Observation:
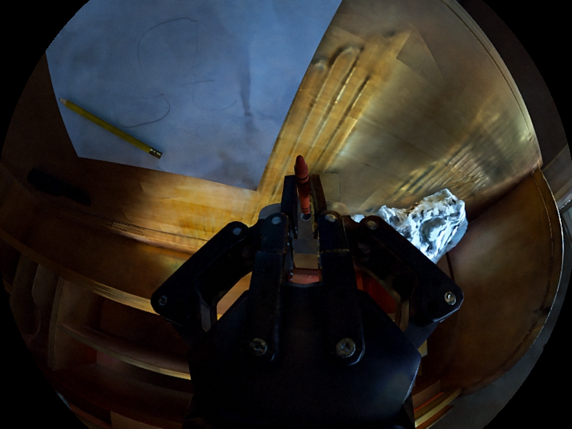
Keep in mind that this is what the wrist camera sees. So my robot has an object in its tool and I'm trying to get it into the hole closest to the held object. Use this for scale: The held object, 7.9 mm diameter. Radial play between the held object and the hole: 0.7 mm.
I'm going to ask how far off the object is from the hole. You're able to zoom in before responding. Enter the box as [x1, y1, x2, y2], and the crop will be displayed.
[250, 140, 350, 240]
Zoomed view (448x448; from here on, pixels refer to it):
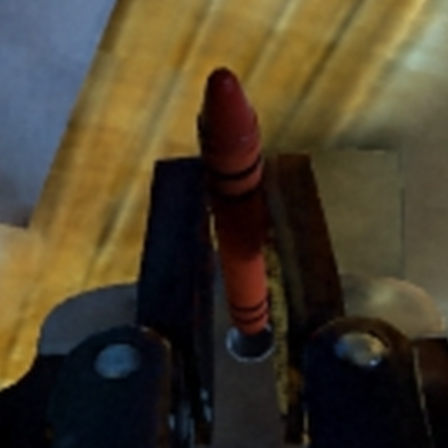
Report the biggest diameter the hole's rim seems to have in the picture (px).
44
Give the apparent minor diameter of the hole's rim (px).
37
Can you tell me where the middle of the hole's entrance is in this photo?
[250, 340]
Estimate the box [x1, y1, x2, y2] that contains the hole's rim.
[228, 321, 273, 359]
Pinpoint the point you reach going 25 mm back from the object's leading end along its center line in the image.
[244, 271]
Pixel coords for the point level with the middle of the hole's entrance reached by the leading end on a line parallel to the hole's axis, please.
[251, 341]
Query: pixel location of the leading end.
[249, 317]
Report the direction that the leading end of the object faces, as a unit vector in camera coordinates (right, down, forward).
[0.13, 0.30, 0.94]
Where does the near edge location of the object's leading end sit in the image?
[251, 335]
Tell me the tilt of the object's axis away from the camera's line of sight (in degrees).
19
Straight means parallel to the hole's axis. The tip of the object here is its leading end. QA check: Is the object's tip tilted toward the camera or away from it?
The tip is tilted 15° away from the camera.
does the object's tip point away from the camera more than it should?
yes
